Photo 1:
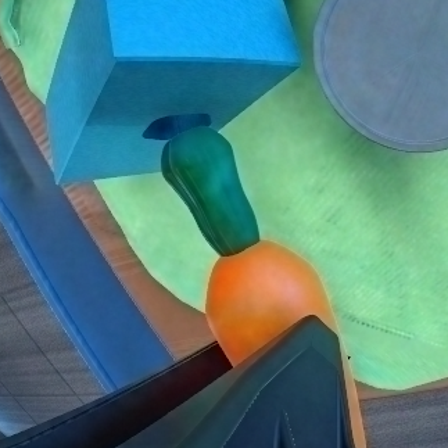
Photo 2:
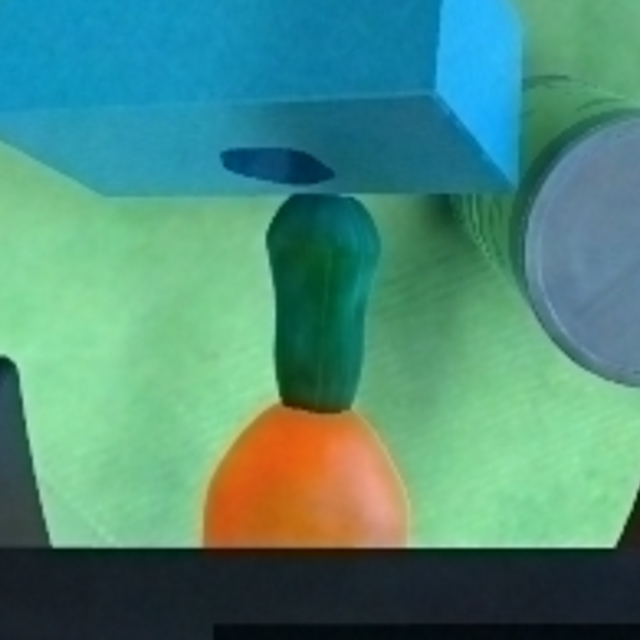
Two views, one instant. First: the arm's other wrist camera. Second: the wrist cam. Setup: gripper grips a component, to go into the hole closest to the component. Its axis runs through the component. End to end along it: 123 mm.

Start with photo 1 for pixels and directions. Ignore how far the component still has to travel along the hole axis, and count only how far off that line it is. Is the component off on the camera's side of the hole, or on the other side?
the camera's side
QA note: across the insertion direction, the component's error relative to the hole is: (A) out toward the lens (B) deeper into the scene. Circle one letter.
A
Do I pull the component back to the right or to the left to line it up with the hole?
left
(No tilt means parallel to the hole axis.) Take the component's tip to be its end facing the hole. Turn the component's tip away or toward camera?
away
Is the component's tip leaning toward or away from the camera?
It's leaning toward the camera.
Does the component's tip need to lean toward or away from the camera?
It needs to lean away from the camera.
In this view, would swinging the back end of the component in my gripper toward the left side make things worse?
No
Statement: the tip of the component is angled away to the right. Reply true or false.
false
